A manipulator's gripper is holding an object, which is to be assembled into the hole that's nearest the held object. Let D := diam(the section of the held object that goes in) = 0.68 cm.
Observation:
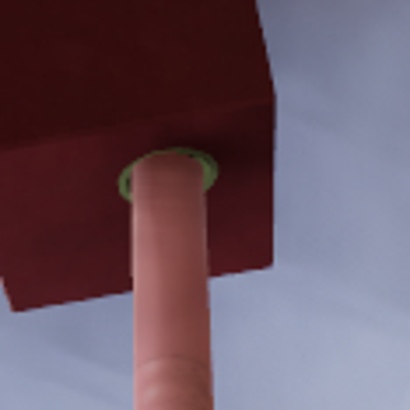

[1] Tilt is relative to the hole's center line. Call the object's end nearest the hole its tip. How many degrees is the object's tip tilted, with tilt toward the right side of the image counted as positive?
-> 8°

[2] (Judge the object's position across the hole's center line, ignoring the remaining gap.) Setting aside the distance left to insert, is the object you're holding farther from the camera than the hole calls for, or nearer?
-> Nearer

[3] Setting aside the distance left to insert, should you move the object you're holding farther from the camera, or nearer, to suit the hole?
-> Farther
